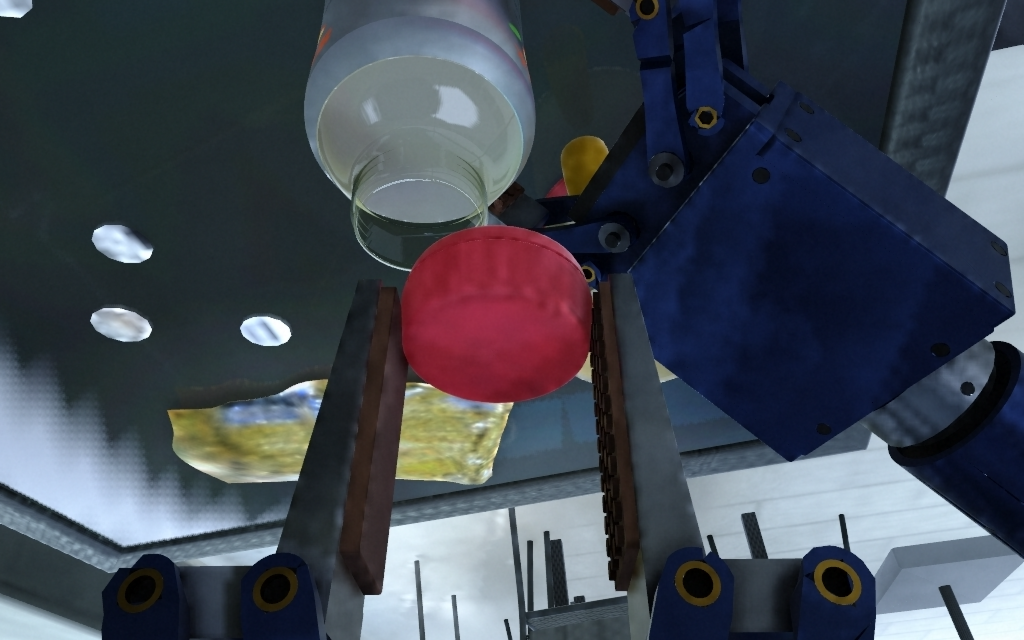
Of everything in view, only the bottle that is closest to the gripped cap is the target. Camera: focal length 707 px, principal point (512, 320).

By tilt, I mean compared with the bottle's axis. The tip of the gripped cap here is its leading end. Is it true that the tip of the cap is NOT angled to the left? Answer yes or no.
yes

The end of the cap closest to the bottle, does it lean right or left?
It leans right.

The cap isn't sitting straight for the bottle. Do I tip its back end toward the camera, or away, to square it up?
Away

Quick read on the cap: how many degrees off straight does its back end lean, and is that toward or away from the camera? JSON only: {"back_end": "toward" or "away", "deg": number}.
{"back_end": "toward", "deg": 2}
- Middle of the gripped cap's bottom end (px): (497, 287)
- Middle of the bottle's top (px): (419, 228)
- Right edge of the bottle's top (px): (485, 227)
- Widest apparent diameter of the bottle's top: 132 px
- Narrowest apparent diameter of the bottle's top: 94 px
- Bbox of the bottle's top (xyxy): [352, 177, 484, 271]
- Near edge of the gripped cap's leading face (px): (500, 221)
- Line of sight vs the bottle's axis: 44°
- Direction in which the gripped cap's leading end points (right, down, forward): [0.00, -0.76, 0.65]

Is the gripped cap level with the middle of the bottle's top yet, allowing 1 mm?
No
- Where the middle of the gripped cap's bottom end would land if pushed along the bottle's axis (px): (493, 226)
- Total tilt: 4°
